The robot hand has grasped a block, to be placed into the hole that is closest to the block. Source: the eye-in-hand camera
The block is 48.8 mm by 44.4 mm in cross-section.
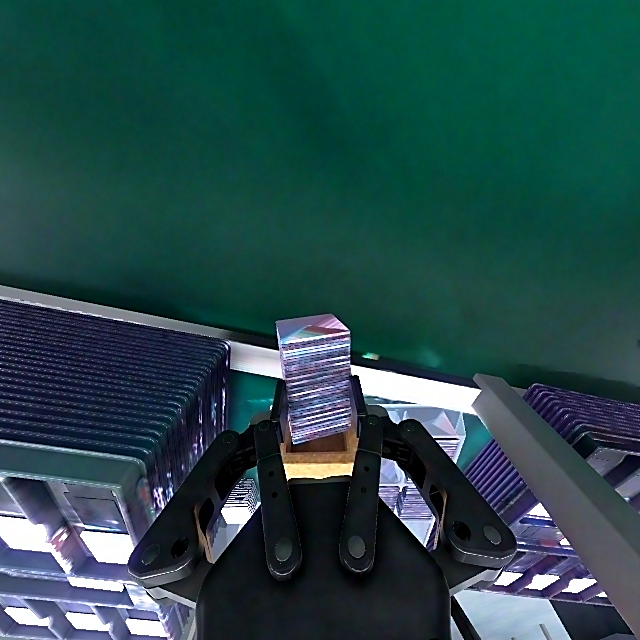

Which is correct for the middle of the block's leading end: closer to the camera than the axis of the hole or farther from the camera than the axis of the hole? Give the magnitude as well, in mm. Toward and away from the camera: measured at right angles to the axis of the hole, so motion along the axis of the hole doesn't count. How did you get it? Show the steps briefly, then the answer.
Leading end at [316, 417], hole at [316, 427]
Gap along the axis ≈ 7.0 mm
Pushed straight in, it lands at [316, 423]
Its miss has a component of 4.3 px farther from the camera
Scale that way ≈ 0.94 px/mm
Offset = 4.3 / 0.94 = 4.6 mm
=> farther, 4.6 mm
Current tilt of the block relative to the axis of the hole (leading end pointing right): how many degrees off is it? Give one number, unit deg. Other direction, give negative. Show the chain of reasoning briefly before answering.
Leading end at [316, 417]
50 mm back along its center line: [313, 369]
If it were straight, that would be at [314, 373]
The difference has a component of 0.6 px left
At about 1.24 px/mm, that's 0.6 / 1.24 = 0.5 mm
Its tail end leans asin(0.5 / 50) = 1° that way, so its leading end points right
=> 1
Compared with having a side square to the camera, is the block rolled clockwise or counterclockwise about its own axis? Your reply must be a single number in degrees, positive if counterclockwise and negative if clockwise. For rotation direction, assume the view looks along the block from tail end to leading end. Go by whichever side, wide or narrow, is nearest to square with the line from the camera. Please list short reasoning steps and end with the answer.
Across its leading end, its midline runs from [289, 424] to [342, 411]
Square to the camera, that would run from [289, 420] to [343, 415]
So it's rolled about 11° counterclockwise
=> 11
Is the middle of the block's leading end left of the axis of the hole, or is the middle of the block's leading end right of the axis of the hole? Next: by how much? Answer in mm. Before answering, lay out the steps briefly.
Leading end at [316, 417], hole at [316, 427]
Gap along the axis ≈ 7.0 mm
Pushed straight in, it lands at [316, 423]
Its miss has a component of 0.3 px right
Scale that way ≈ 1.11 px/mm
Offset = 0.3 / 1.11 = 0.3 mm
=> right, 0.3 mm
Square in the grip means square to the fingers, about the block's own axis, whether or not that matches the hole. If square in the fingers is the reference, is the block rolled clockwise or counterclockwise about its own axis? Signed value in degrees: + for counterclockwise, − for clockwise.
14
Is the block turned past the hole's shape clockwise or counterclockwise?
counterclockwise
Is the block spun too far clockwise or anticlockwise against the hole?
anticlockwise
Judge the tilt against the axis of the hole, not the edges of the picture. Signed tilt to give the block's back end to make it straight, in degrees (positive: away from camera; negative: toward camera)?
-7°
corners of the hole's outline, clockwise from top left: [291, 408], [342, 407], [347, 451], [285, 452]
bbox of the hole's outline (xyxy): [285, 407, 347, 452]
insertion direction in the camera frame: [0.03, 0.90, 0.44]
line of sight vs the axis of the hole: 39°
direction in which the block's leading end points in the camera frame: [0.05, 0.94, 0.33]
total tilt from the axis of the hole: 7°
